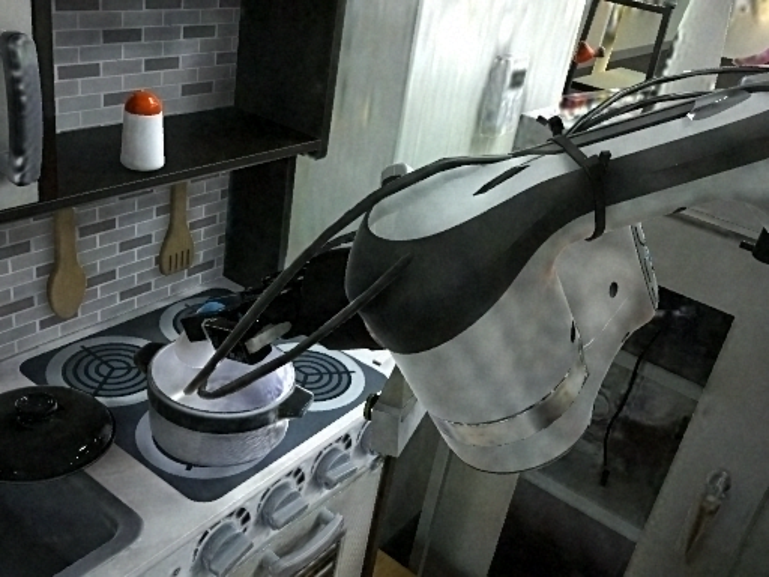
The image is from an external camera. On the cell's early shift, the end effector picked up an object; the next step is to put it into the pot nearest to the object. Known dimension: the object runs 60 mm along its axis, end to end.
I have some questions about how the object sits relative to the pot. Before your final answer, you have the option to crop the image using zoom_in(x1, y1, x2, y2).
zoom_in(0, 197, 380, 577)
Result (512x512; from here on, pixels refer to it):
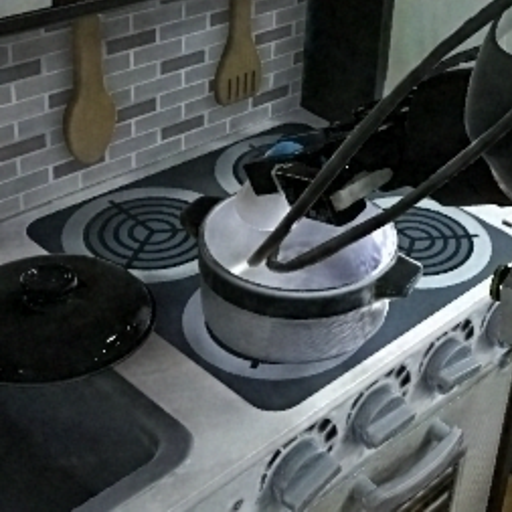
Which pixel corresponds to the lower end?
x=259, y=210
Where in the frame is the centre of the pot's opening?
x=301, y=232
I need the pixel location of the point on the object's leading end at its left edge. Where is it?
x=233, y=203
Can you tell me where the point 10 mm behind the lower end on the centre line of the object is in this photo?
x=265, y=200
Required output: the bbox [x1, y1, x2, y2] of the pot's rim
[205, 183, 392, 289]
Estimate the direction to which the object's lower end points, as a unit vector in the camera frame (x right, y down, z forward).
[-0.52, 0.63, 0.57]
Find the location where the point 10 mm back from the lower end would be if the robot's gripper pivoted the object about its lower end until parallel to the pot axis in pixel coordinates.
x=259, y=196
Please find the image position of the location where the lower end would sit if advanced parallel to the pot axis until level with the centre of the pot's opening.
x=258, y=221
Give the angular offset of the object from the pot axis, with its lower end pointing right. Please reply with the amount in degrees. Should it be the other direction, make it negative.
-20
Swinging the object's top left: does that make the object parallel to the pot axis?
yes
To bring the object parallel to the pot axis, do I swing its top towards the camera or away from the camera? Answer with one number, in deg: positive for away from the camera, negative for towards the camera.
17
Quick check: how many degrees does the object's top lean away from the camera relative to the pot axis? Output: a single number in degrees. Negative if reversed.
-17
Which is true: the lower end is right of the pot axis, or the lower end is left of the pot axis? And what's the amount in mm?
left, 26.5 mm
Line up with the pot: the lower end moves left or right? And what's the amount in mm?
right, 26.5 mm
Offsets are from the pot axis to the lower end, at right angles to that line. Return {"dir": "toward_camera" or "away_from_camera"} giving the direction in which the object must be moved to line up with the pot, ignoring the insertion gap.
{"dir": "toward_camera"}
